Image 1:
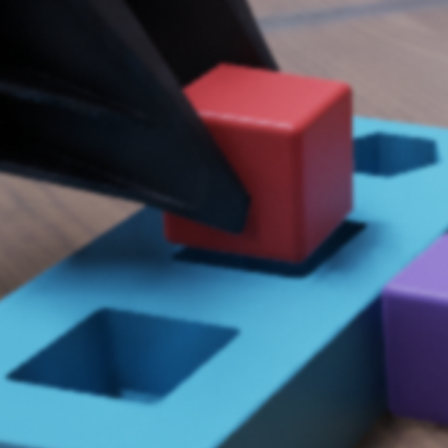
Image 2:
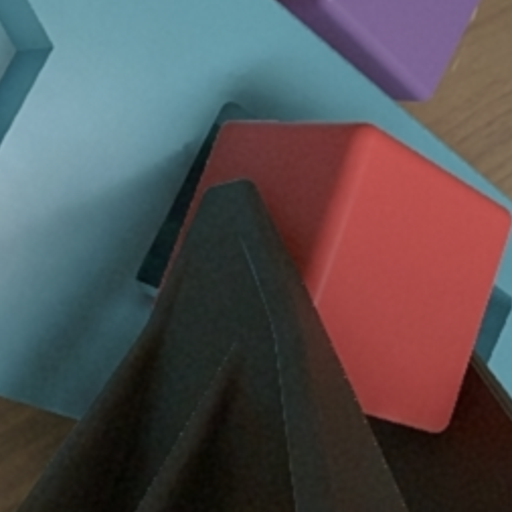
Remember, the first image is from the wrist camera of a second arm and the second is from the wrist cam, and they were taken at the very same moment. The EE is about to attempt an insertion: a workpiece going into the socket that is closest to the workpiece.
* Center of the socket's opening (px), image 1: (272, 240)
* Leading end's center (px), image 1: (262, 228)
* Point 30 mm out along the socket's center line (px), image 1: (262, 144)
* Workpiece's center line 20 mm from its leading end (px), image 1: (259, 164)
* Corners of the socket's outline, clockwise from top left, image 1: (167, 259), (243, 204), (370, 223), (303, 280)
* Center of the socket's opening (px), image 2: (254, 232)
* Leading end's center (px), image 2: (260, 247)
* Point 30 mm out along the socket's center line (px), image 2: (349, 266)
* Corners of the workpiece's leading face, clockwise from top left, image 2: (220, 117), (357, 191), (297, 362), (145, 314)
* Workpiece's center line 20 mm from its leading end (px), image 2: (324, 265)
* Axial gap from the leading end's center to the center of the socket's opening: 3.8 mm
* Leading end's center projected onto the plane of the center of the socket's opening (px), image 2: (250, 243)
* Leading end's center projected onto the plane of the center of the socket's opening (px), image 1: (263, 240)

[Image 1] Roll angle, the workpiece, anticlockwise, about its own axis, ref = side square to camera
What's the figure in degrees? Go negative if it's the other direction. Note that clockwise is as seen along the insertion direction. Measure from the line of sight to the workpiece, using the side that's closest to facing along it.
-25

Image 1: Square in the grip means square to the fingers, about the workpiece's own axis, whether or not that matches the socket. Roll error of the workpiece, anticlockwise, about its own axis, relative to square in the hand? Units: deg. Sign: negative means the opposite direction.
2

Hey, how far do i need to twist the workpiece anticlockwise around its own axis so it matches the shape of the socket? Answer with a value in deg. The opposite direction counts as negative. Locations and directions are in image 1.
-5

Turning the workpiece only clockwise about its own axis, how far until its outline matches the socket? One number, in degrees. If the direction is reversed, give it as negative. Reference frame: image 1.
5

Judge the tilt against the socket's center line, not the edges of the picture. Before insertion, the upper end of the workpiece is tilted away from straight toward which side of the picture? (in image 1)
Right

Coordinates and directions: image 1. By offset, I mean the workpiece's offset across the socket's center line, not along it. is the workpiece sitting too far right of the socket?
no

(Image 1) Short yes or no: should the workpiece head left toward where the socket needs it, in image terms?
No
